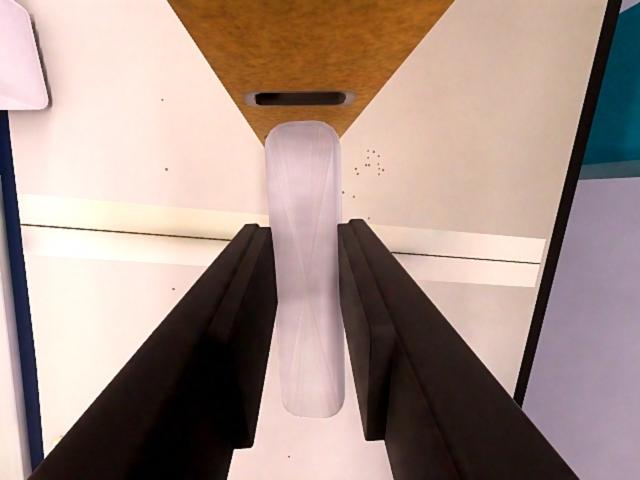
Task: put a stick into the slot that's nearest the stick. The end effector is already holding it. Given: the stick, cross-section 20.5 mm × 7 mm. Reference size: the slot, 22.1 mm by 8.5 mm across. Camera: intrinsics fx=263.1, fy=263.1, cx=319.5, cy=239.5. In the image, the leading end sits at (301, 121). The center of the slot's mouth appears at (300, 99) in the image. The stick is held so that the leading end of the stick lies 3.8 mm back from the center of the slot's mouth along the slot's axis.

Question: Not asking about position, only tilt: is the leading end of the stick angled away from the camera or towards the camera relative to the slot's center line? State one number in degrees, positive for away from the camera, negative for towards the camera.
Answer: 0
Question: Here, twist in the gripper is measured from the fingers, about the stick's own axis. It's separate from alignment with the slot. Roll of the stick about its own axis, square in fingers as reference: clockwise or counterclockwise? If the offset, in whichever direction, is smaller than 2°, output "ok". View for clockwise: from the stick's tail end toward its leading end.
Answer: counterclockwise
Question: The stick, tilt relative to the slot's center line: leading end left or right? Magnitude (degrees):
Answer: 0°
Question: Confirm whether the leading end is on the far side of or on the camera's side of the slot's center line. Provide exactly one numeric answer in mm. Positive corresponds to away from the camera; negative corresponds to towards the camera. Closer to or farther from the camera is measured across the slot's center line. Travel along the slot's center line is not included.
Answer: 5
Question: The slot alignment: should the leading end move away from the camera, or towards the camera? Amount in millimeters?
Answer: towards, 5 mm
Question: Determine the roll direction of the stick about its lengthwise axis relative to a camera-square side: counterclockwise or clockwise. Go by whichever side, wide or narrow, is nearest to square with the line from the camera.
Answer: counterclockwise
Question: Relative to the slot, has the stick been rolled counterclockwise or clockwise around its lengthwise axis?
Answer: counterclockwise
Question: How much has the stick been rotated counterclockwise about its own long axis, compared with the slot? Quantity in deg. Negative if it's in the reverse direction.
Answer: 11
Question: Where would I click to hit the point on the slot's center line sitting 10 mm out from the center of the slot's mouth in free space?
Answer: (302, 142)
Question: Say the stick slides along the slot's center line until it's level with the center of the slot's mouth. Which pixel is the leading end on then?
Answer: (300, 106)
